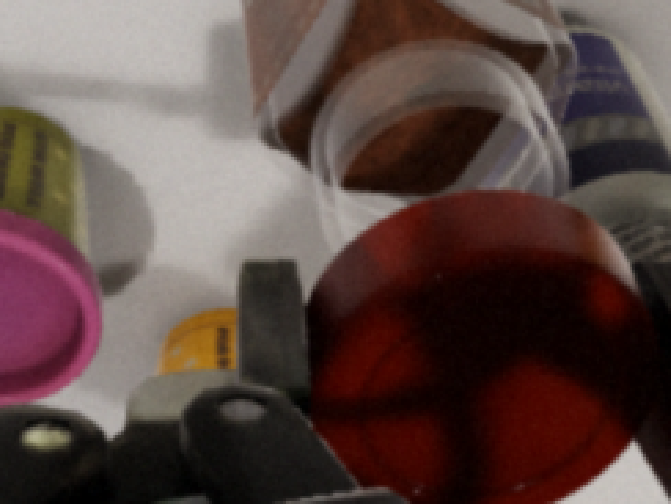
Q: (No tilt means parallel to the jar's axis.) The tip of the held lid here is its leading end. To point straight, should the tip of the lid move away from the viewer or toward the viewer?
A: toward

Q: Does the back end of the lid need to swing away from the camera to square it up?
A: Yes

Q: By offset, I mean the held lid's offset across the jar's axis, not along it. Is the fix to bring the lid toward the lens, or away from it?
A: Away from the lens, 3 mm.

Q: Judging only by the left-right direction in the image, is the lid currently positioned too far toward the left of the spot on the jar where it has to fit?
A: Yes

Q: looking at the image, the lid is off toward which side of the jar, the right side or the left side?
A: the left side

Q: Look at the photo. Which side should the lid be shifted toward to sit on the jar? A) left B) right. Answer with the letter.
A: B
